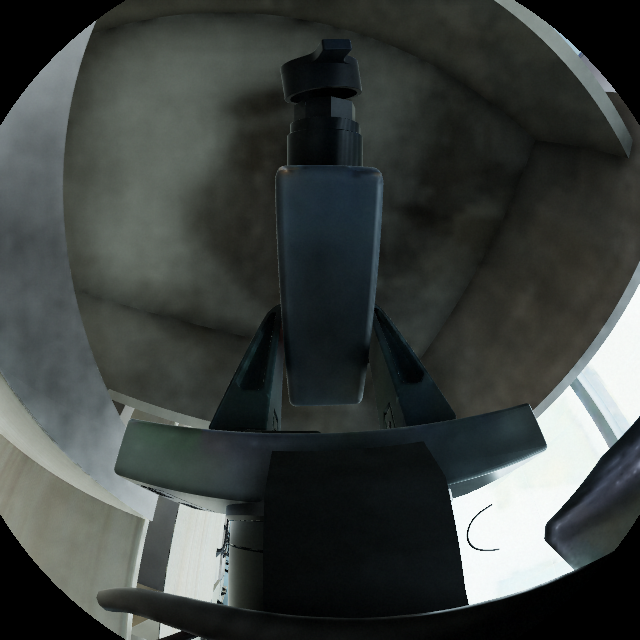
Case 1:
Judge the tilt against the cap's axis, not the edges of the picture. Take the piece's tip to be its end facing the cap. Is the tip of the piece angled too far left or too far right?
Too far right

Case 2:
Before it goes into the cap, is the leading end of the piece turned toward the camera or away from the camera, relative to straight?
away

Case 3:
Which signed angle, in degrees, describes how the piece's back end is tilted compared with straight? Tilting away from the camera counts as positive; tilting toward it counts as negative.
-7°

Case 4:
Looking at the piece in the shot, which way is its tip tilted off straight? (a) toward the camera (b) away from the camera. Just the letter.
b

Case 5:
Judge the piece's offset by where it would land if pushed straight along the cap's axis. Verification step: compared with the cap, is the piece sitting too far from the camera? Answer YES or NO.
YES

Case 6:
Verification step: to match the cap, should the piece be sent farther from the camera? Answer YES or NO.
NO
